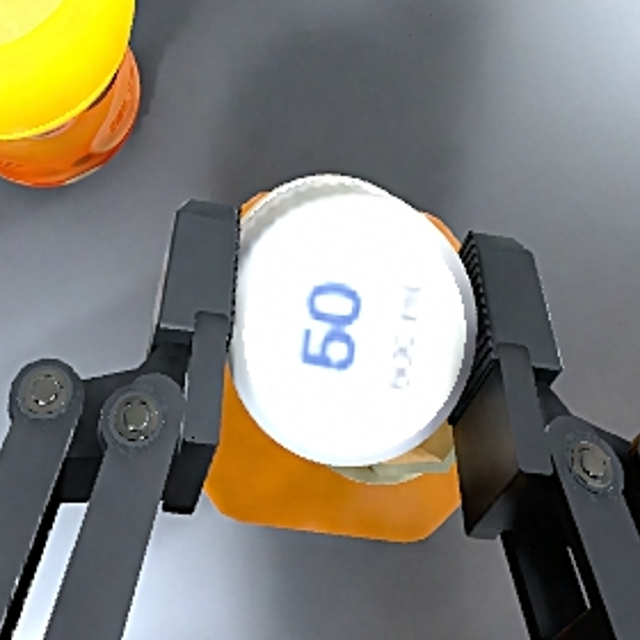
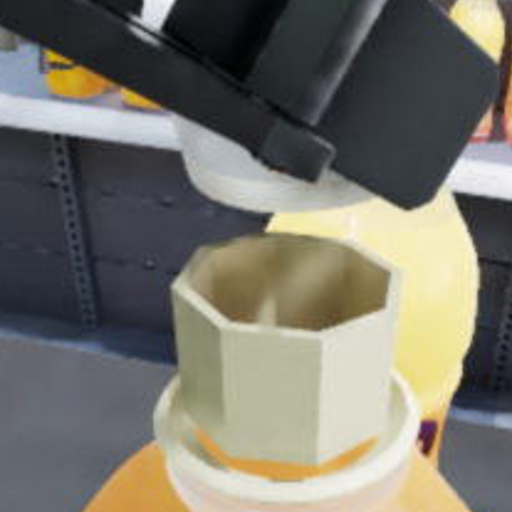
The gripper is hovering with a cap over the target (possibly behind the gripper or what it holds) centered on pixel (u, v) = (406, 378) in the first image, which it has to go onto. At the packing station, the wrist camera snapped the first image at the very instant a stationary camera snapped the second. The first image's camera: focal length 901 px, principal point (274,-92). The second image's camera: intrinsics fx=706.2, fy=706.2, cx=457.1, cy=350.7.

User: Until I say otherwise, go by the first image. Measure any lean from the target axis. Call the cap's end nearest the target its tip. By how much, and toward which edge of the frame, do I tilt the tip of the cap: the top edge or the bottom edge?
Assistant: 13° toward the bottom edge
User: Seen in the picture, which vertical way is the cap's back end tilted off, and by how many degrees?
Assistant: Down, 13°
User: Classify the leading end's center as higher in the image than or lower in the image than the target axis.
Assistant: higher
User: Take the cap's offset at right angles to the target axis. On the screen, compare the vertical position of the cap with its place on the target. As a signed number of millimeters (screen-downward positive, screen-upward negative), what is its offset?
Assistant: -12.0 mm
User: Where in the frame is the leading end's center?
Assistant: (327,290)
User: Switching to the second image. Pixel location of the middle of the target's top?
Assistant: (294,278)
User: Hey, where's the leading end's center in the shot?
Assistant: (316,150)
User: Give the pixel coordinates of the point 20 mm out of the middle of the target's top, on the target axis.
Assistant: (297,102)
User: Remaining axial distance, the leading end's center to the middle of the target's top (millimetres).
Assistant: 9.4 mm
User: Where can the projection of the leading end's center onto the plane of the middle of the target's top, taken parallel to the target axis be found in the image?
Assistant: (314,217)
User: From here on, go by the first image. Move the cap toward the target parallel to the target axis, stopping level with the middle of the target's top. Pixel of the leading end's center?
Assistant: (317,291)
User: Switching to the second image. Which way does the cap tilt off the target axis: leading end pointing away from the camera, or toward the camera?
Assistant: away
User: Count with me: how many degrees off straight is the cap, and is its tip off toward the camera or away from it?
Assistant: 7 degrees, away from the camera.
